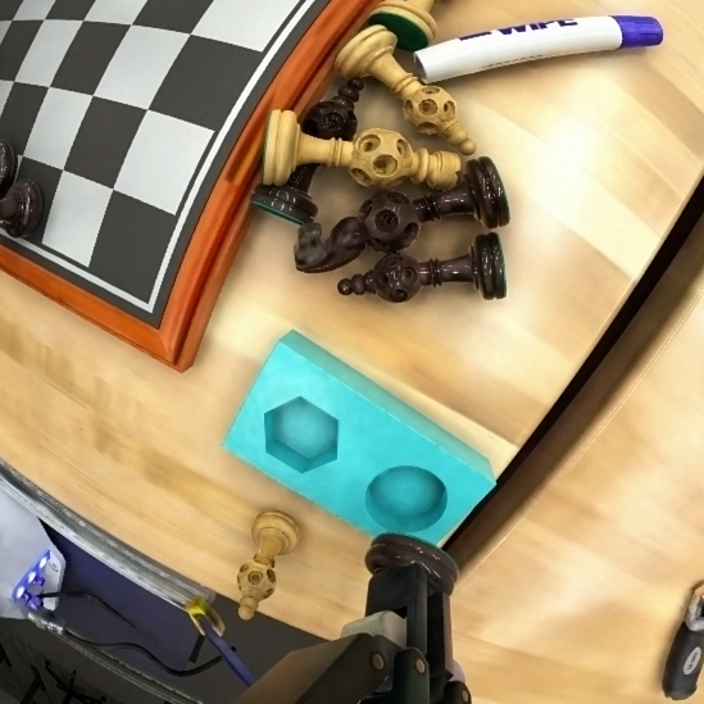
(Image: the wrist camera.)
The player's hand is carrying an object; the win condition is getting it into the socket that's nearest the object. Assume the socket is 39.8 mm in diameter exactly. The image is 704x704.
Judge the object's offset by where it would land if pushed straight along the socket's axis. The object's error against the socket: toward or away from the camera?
Toward

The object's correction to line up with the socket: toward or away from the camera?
Away

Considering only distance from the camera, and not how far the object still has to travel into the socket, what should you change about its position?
Move it farther from the camera

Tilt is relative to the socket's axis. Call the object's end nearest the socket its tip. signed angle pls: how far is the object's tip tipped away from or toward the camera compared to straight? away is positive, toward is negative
-21.9°

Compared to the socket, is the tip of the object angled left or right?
Right.

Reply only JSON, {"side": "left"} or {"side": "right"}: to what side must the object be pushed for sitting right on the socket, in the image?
{"side": "left"}
